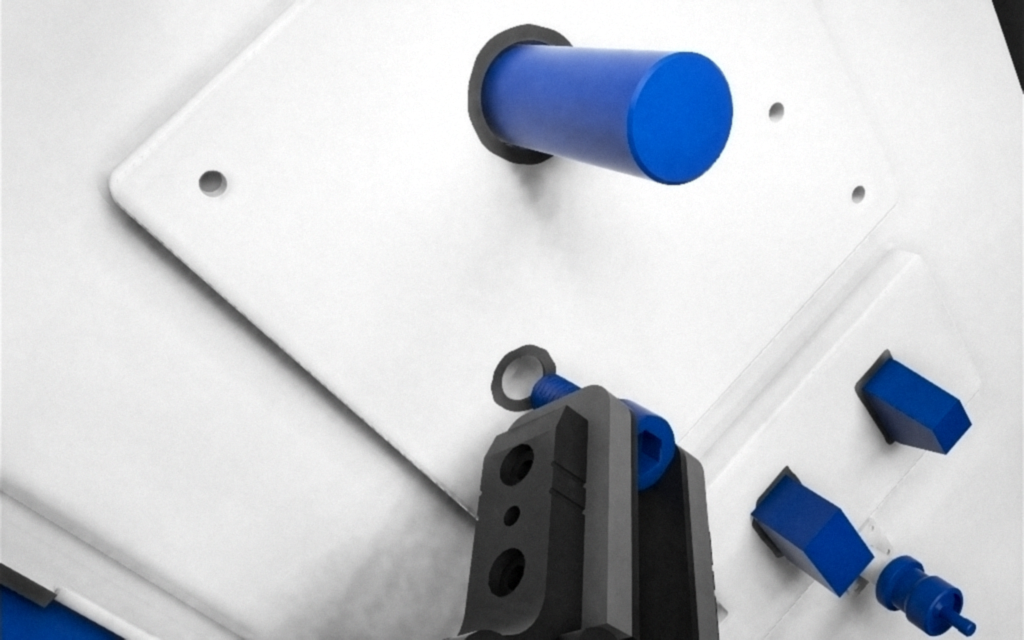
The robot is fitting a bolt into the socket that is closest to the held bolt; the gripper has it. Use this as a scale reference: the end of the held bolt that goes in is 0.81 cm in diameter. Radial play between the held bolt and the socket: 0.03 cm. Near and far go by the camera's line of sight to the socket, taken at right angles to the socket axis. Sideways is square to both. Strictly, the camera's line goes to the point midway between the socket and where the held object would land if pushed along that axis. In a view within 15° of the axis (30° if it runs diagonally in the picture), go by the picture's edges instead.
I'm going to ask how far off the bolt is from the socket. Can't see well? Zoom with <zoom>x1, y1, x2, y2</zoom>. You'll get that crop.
<zoom>480, 300, 640, 460</zoom>
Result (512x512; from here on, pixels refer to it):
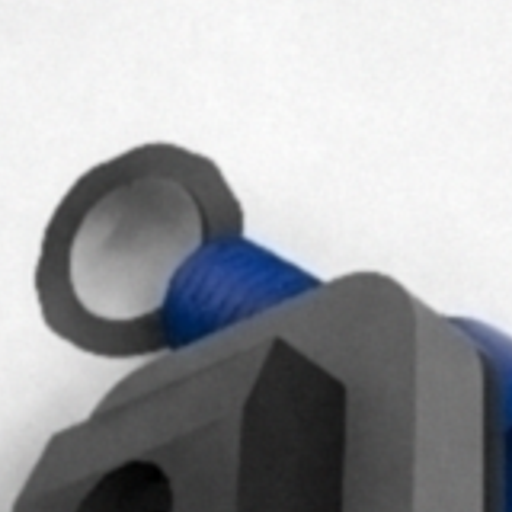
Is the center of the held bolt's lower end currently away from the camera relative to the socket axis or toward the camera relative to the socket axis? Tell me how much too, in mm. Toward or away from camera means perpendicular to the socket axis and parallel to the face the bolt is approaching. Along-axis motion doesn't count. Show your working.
Leading end at (221, 304), socket at (140, 252)
Gap along the axis ≈ 1.1 mm
Pushed straight in, it lands at (212, 297)
Its miss has a component of 84.6 px away from the camera
Scale that way ≈ 14.35 px/mm
Offset = 84.6 / 14.35 = 5.9 mm
Answer: Away, 5.9 mm
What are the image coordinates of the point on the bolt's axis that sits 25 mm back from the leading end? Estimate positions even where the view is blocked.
(481, 466)
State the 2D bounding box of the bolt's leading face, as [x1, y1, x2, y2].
[159, 236, 282, 373]
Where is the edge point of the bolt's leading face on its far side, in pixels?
(267, 339)
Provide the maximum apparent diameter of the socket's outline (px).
158 px
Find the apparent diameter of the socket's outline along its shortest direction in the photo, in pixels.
129 px
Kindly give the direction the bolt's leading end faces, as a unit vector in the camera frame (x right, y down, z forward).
[-0.47, -0.24, 0.85]
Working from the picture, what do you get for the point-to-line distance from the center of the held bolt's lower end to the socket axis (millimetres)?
5.9 mm
